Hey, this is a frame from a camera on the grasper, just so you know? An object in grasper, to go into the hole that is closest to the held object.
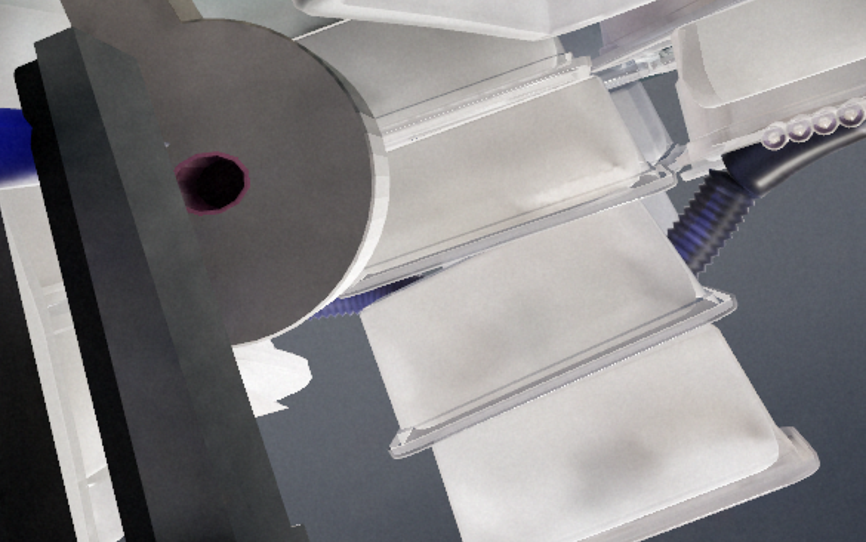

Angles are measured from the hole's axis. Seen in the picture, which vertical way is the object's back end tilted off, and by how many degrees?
Down, 2°
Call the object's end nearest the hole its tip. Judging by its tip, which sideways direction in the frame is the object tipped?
Right
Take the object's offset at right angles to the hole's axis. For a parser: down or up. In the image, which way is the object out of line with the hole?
up
